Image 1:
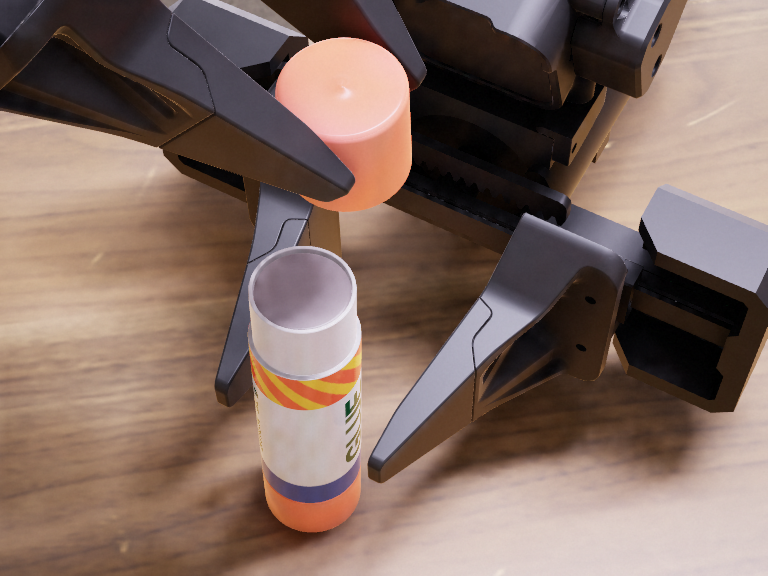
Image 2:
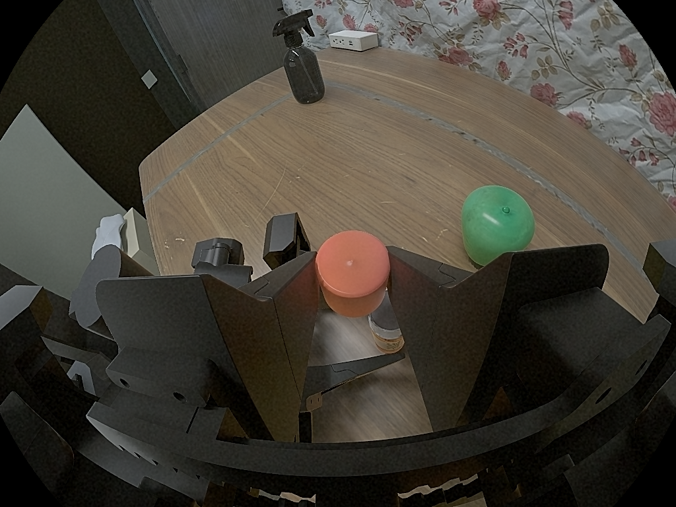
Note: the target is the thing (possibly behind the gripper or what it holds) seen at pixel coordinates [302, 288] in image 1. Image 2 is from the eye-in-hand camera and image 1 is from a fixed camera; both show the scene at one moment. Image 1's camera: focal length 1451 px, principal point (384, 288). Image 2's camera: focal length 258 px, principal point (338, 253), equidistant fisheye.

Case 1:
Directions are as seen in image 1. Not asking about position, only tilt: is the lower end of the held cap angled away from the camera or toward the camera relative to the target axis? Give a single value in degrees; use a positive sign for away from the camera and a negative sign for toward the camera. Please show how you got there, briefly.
If it were straight, the held cap would be seen about 41° from end-on
It's seen about 36° from end-on
Its top leans 41 - 36 = 5° toward the camera, so its lower end points away from the camera
Final answer: 5
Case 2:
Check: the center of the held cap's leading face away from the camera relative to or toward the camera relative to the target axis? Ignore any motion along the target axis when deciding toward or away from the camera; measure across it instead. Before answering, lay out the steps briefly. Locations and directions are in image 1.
Image 1: lower end at (348, 159), target at (302, 288)
Image 2: lower end at (354, 287), target at (390, 309)
Let g be the gap along the axis, d the offset away from image 1's camera, and s the offset to the right in image 1
s ≈ 11.0 mm
In image 1 it looks 27.2 mm out along the axis: 0.59 g + 0.81 d - 0.02 s = 27.2
In image 2 it looks 9.3 mm out along the axis: 0.28 g - 0.61 d + 0.74 s = 9.3
Solving: g = 30.1 mm, d = 11.9 mm
Final answer: away
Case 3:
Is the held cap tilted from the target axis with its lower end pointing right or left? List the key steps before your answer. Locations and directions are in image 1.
Lower end at (348, 159)
20 mm back along its center line: (343, 101)
If it were straight, that would be at (347, 94)
The difference has a component of 5.0 px left
At about 4.93 px/mm, that's 5.0 / 4.93 = 1.0 mm
Its top leans asin(1.0 / 20) = 3° that way, so its lower end points right
Final answer: right
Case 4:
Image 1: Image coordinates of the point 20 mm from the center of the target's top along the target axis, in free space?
(299, 233)
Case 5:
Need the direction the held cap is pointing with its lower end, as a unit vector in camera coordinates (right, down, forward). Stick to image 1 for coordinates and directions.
[0.03, 0.51, 0.86]
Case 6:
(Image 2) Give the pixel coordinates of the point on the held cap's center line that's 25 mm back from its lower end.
(352, 260)
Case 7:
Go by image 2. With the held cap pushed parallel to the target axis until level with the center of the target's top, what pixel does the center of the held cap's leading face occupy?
(361, 307)
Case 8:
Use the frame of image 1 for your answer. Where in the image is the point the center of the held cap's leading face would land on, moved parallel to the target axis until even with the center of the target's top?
(348, 245)
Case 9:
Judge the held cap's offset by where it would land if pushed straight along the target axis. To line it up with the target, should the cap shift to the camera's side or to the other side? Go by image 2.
the camera's side
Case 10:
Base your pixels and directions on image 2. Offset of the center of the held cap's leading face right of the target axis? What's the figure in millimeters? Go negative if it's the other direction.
-15.6
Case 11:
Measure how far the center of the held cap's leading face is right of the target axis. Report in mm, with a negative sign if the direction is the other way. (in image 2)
-15.6
